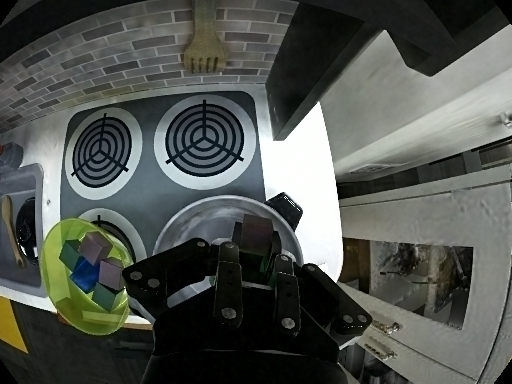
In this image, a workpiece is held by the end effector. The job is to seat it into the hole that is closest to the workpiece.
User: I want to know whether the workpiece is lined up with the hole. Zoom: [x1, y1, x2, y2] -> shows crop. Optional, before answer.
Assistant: [220, 200, 320, 300]
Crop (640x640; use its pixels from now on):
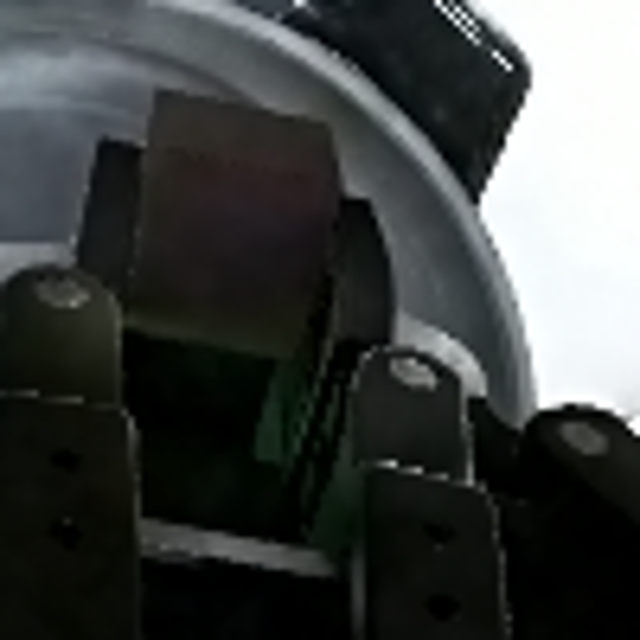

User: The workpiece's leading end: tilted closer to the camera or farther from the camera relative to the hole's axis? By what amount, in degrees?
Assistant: Closer, 3°
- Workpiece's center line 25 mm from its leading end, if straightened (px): (242, 136)
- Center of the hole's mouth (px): (184, 392)
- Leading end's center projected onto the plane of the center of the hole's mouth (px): (193, 349)
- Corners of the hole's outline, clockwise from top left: (95, 326), (275, 359), (283, 464), (78, 429)
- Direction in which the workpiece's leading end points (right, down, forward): [-0.21, 0.96, 0.18]
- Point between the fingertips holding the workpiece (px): (219, 235)

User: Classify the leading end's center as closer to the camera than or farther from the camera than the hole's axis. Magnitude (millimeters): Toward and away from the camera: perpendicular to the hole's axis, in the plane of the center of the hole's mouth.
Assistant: Farther, 12 mm

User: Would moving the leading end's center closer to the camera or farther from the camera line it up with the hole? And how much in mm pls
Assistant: Closer, 12 mm
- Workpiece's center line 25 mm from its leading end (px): (244, 133)

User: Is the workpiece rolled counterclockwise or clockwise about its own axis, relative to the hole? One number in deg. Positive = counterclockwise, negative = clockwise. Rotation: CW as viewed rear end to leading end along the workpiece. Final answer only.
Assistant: -1
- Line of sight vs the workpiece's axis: 65°
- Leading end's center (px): (204, 301)

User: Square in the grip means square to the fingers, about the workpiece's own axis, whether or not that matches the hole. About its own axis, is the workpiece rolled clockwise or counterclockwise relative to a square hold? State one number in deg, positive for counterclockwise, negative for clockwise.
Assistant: -1
